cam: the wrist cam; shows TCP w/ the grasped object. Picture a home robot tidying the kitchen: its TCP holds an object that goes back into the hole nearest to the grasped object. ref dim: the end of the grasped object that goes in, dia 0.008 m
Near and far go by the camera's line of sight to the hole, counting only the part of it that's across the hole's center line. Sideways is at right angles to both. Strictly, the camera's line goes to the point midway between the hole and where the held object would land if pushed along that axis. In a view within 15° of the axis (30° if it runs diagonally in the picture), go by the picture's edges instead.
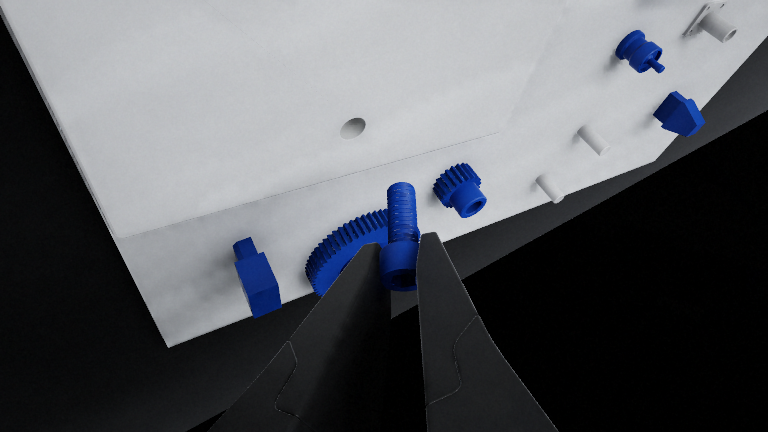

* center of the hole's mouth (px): (353, 129)
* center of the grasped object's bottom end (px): (401, 191)
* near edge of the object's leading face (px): (396, 182)
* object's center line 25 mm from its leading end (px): (404, 269)
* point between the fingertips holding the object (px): (407, 244)
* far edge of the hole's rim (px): (357, 136)
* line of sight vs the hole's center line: 51°
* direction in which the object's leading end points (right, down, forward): [-0.01, -0.82, 0.58]
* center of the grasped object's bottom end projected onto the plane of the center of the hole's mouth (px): (351, 118)
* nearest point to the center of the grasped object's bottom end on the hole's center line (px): (400, 200)

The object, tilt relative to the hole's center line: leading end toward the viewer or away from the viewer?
away

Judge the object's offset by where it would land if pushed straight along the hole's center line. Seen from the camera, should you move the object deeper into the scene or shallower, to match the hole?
Deeper

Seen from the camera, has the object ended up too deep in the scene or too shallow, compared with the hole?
Too shallow

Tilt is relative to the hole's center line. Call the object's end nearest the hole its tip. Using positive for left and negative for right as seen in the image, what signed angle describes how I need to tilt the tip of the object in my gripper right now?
25°

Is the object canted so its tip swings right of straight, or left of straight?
Right
